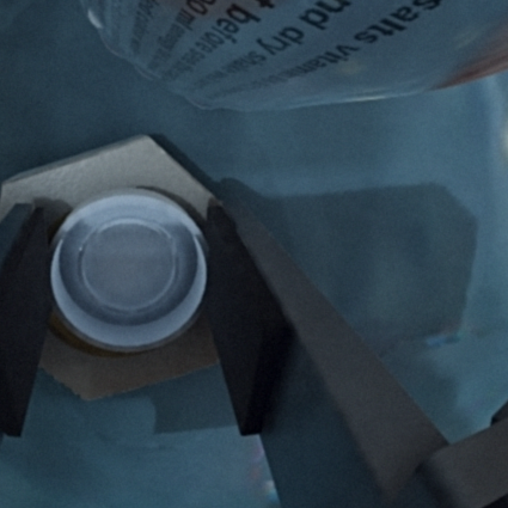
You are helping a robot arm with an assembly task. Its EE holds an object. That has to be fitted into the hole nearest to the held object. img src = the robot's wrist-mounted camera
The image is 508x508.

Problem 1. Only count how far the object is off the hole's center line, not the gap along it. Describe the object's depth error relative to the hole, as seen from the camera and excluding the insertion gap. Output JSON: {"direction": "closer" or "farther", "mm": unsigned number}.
{"direction": "closer", "mm": 5.5}
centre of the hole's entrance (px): [115, 283]
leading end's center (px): [128, 261]
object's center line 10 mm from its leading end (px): [128, 275]
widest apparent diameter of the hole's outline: 158 px
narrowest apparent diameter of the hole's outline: 144 px
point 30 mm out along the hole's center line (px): [115, 344]
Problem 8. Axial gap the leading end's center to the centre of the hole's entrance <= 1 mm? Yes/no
yes
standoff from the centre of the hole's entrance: 0.6 mm
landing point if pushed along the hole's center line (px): [128, 260]
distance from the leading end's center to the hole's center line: 6.5 mm
